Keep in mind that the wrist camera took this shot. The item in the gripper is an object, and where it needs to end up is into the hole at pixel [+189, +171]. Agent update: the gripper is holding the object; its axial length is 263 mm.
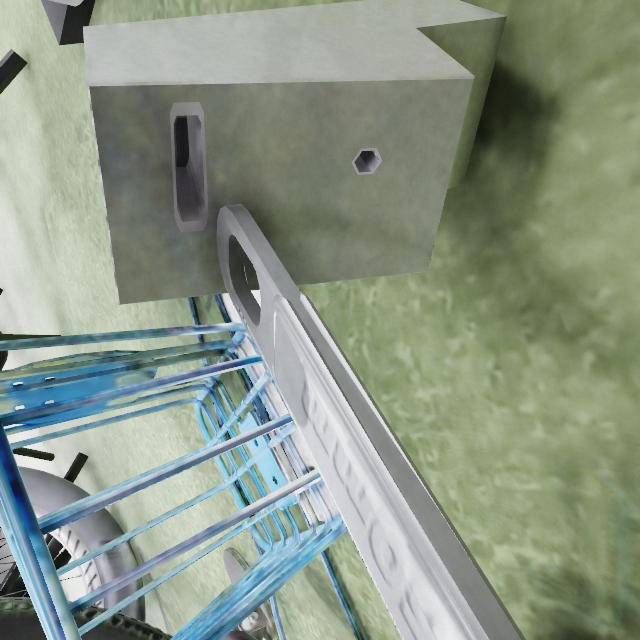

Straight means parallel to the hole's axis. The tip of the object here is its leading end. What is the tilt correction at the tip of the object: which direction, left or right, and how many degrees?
Right, 7°

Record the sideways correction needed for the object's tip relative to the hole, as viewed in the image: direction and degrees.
Right, 7°

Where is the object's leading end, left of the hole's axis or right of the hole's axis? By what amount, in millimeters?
right, 3.4 mm

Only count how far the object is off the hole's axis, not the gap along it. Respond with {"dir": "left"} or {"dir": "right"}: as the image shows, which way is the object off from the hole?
{"dir": "right"}

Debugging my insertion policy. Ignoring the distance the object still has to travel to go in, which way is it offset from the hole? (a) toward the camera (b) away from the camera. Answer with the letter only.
b

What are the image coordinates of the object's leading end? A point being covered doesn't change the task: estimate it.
(224,231)

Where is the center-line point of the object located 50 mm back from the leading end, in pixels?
(304,372)

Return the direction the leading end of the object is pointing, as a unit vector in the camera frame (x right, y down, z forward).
[-0.40, -0.61, 0.69]

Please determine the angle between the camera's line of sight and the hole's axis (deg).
28°

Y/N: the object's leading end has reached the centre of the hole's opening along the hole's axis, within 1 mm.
yes

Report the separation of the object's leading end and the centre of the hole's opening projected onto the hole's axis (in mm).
0.7 mm

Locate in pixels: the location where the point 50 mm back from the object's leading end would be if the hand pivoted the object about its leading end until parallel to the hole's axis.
(272,381)

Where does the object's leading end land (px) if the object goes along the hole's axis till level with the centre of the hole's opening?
(223,230)
